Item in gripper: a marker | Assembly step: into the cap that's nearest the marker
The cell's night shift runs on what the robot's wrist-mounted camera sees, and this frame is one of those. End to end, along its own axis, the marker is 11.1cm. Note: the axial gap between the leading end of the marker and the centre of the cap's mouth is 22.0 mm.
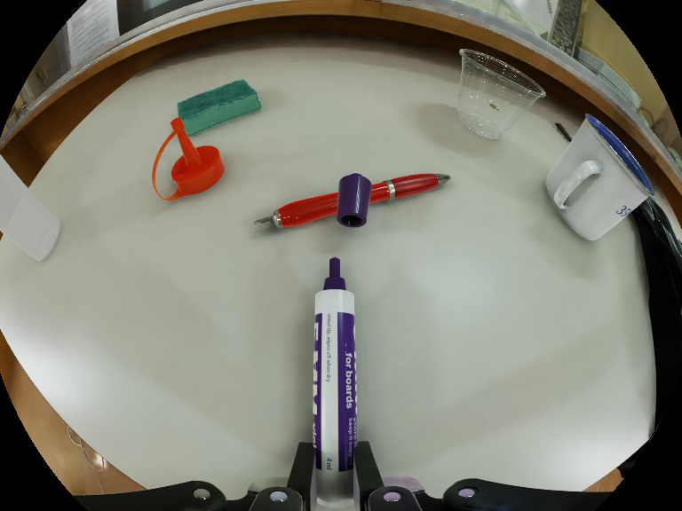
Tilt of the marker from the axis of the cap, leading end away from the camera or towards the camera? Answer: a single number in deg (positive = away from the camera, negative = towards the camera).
6
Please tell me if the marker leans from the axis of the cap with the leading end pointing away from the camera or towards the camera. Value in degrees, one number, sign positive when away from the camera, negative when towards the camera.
6
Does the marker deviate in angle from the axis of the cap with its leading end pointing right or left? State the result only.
left
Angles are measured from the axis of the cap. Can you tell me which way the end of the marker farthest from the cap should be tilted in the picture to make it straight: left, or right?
Left
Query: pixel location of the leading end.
[334, 256]
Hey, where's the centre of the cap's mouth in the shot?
[351, 220]
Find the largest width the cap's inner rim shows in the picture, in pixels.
22
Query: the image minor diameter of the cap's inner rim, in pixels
11
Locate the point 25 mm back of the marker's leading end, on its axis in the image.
[334, 308]
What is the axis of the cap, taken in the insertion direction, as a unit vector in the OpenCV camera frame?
[0.11, -0.92, 0.37]
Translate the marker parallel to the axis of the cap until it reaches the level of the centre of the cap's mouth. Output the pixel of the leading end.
[340, 216]
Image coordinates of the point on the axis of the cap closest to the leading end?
[347, 260]
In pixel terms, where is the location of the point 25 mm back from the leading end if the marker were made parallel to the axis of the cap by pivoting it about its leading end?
[328, 309]
